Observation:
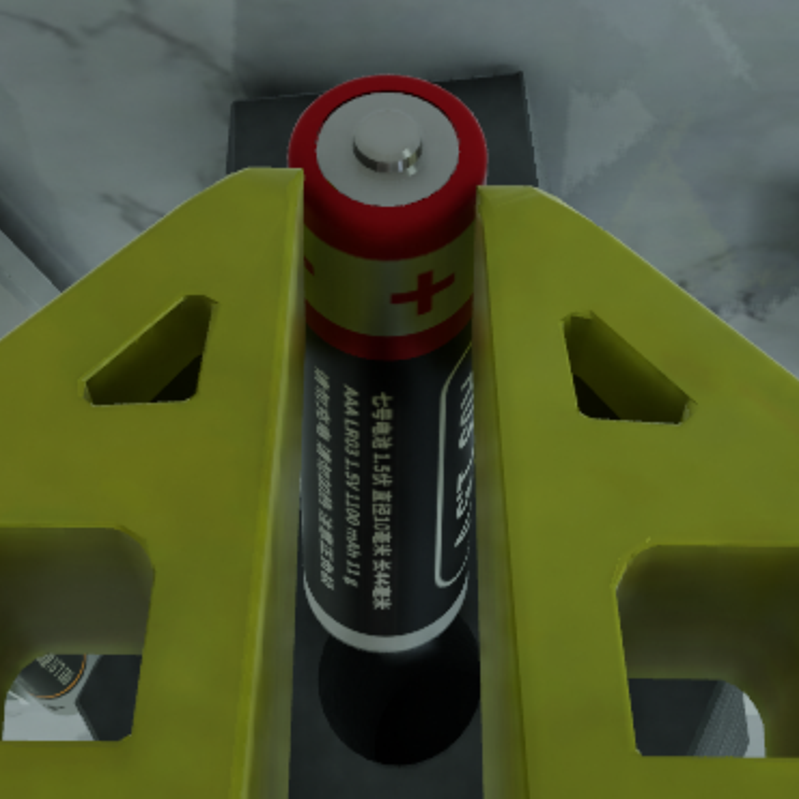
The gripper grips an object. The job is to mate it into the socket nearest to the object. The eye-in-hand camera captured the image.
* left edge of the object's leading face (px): (304, 579)
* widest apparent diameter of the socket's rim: 176 px
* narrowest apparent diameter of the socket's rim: 163 px
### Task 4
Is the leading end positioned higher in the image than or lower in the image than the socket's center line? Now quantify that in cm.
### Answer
0.02 cm lower
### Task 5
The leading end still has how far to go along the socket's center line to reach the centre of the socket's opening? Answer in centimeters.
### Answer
Can't tell exactly from nearly end-on: probably 1.80 to 3.80 cm. A side view would help.
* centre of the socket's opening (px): (399, 676)
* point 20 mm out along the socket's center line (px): (356, 610)
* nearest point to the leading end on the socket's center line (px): (336, 580)
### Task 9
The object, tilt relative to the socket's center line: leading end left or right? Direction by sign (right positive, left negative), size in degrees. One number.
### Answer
-8
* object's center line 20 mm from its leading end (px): (386, 404)
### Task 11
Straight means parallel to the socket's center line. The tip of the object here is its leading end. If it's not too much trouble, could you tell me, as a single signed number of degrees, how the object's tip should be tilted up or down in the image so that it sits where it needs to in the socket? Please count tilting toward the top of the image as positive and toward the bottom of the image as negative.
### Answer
+15°
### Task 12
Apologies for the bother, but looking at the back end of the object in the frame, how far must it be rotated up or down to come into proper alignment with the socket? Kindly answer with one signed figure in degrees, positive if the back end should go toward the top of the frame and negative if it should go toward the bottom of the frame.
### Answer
-15°
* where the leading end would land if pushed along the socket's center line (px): (443, 678)
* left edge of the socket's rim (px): (317, 678)
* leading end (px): (385, 582)
